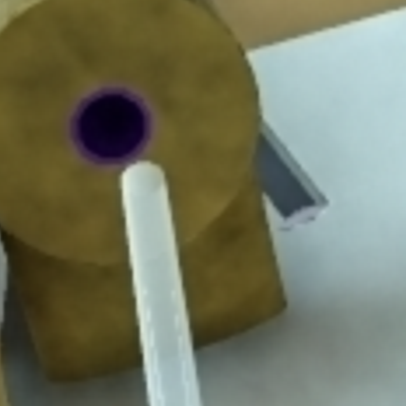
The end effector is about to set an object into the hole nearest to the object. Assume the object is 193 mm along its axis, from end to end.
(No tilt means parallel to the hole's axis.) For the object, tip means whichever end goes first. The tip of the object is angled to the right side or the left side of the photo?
It is angled to the right side.

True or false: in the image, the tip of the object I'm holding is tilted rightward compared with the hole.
True

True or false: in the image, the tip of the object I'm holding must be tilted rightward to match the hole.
False

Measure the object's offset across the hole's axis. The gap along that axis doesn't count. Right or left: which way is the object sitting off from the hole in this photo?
right

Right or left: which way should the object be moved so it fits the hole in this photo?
left

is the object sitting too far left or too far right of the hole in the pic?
too far right

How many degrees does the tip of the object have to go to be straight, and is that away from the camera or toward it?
17°, away from the camera

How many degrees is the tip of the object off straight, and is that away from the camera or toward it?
17°, toward the camera

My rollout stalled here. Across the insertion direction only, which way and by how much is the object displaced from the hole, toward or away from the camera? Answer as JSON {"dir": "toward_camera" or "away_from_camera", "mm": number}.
{"dir": "away_from_camera", "mm": 4.4}

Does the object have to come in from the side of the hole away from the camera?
Yes

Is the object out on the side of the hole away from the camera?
Yes
